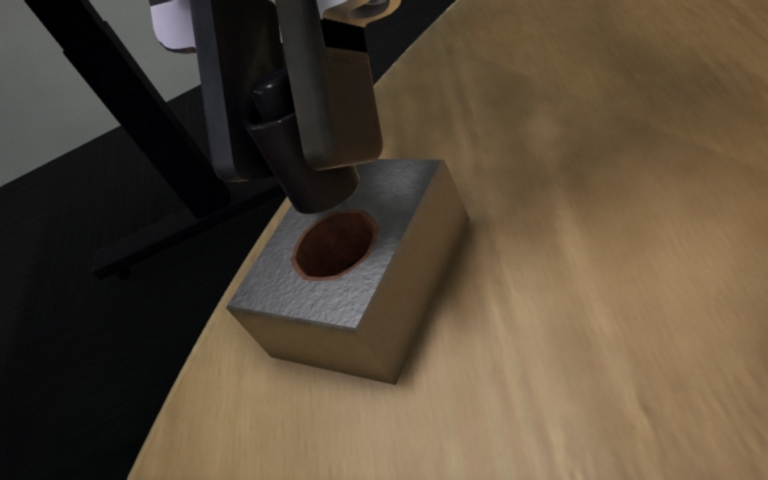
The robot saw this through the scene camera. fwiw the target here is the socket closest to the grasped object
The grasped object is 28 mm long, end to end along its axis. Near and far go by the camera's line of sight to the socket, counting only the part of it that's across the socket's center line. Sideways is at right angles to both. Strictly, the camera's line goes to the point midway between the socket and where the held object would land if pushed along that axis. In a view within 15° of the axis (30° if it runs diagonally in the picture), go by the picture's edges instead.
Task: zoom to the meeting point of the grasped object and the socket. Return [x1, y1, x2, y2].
[180, 50, 540, 410]
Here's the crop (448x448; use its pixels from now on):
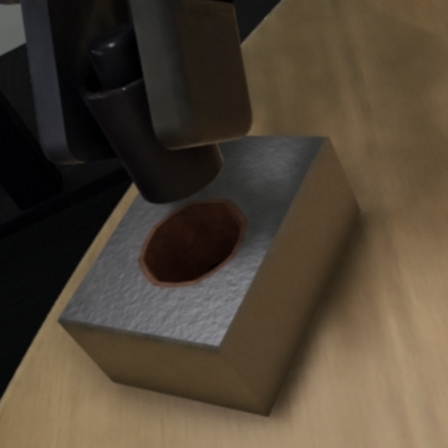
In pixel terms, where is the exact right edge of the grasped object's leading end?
[222, 158]
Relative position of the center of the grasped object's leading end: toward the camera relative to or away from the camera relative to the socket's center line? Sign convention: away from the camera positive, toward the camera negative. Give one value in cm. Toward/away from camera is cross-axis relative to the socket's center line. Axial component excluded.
-0.23
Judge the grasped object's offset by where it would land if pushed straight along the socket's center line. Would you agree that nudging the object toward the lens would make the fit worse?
Yes
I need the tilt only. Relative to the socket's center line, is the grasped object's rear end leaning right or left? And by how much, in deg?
5.3° right
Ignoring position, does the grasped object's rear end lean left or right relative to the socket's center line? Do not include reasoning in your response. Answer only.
right
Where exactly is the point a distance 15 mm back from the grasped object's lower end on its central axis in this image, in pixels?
[147, 106]
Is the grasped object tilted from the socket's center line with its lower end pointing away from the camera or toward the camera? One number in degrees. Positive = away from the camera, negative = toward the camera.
-9.6
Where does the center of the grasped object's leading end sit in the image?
[183, 178]
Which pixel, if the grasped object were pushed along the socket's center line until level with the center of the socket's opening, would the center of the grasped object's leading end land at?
[217, 234]
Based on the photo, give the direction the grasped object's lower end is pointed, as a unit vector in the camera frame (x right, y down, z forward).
[0.35, 0.78, 0.52]
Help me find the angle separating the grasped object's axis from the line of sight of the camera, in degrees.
64.0
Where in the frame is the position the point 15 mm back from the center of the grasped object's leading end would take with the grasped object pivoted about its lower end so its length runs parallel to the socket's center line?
[144, 115]
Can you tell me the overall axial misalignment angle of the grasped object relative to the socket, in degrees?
10.9
